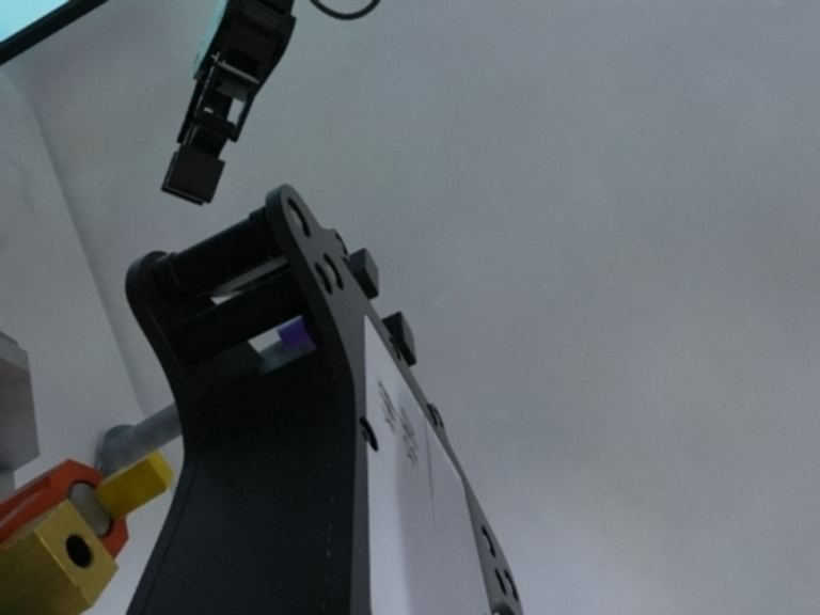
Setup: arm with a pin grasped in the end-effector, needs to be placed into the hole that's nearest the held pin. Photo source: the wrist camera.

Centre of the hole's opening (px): (79, 550)
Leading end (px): (105, 461)
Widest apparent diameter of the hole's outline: 34 px
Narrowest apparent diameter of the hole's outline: 22 px
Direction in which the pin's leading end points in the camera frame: [-0.85, 0.51, -0.13]
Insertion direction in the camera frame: [-0.85, 0.52, 0.00]
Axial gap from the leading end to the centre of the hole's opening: 21.6 mm
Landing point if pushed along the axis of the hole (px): (30, 507)
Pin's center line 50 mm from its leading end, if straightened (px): (278, 356)
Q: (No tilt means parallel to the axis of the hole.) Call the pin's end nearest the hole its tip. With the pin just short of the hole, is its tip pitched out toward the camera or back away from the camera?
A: Out toward the camera
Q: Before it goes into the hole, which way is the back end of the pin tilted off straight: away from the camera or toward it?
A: The back end is tilted 7° away from the camera.
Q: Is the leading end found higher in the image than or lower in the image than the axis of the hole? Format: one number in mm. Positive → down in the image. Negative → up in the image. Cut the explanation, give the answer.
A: -15.8
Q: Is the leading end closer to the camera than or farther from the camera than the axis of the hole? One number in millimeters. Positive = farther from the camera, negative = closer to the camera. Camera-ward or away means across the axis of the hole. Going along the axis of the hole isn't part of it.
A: -8.0
